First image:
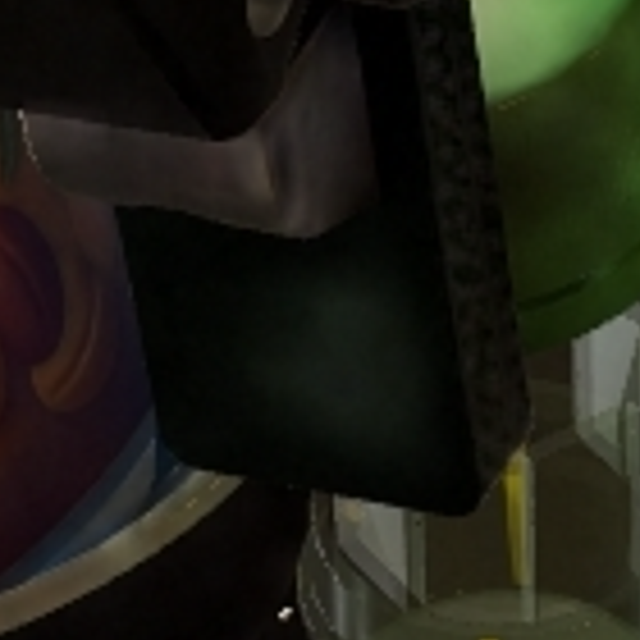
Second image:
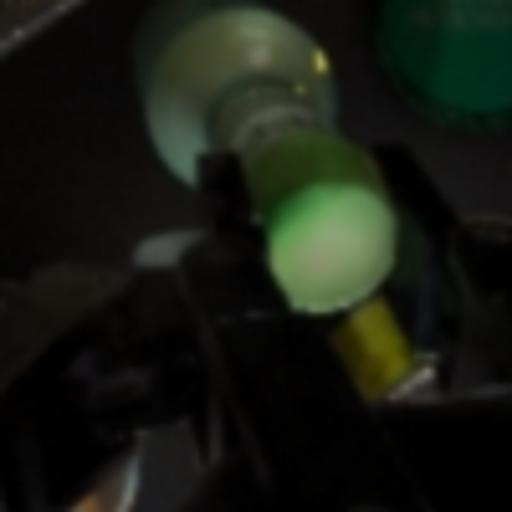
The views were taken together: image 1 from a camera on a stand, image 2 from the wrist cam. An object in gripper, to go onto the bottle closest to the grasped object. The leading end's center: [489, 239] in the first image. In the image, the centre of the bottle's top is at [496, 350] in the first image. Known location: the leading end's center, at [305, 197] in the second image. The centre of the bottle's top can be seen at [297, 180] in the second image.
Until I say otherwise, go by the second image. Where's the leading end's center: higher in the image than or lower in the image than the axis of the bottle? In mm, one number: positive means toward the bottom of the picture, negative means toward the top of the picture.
0.4
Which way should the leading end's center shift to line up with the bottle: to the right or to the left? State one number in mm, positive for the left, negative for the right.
-0.3
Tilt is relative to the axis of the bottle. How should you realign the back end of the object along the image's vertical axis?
Tilt it up
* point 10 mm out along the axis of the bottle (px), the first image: [493, 225]
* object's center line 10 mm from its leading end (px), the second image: [317, 224]
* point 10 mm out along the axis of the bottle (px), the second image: [308, 197]
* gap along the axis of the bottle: 8.5 mm
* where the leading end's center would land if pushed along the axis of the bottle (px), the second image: [295, 183]
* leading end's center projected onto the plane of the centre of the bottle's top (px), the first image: [492, 345]
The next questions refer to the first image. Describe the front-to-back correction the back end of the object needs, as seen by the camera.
Leaning toward the camera
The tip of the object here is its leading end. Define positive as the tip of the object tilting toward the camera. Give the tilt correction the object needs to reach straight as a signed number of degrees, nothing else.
-5
